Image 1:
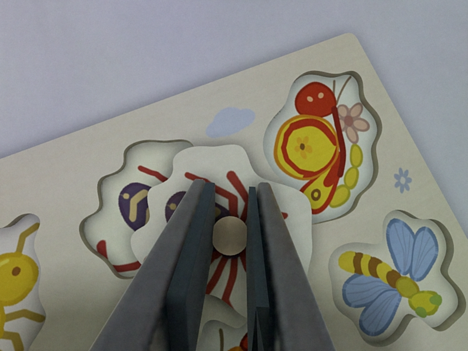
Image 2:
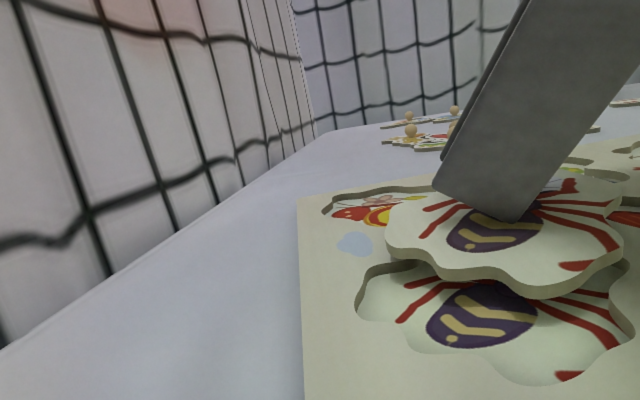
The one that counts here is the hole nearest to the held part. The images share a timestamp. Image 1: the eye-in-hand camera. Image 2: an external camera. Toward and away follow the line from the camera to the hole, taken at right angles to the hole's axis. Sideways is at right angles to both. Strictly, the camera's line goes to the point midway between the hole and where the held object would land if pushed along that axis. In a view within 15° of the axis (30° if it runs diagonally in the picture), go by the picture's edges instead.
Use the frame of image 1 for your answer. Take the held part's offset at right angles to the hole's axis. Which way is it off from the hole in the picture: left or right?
Right
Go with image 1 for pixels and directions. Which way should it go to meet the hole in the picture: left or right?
Left
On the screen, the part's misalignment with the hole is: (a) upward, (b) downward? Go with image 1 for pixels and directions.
(b) downward
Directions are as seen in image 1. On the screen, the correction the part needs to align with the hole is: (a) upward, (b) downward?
(a) upward
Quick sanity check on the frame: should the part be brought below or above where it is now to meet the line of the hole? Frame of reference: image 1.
Above
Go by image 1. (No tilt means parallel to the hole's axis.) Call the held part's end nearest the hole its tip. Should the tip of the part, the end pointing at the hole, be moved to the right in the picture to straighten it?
No
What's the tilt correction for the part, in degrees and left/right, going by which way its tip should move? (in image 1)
8° left
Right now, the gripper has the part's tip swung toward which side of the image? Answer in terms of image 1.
Right
